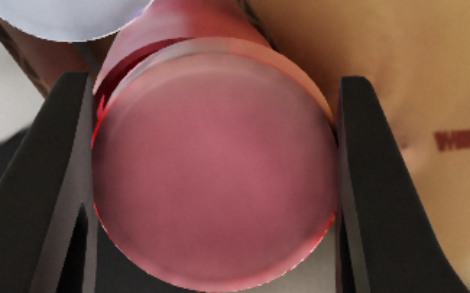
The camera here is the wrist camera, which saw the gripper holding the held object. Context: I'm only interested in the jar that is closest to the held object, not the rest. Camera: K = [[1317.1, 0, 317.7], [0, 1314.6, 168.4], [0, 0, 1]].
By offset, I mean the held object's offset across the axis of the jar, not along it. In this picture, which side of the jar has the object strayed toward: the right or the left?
It has strayed toward the right.
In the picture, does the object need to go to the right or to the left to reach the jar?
It needs to go to the left.
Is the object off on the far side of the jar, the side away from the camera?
Yes
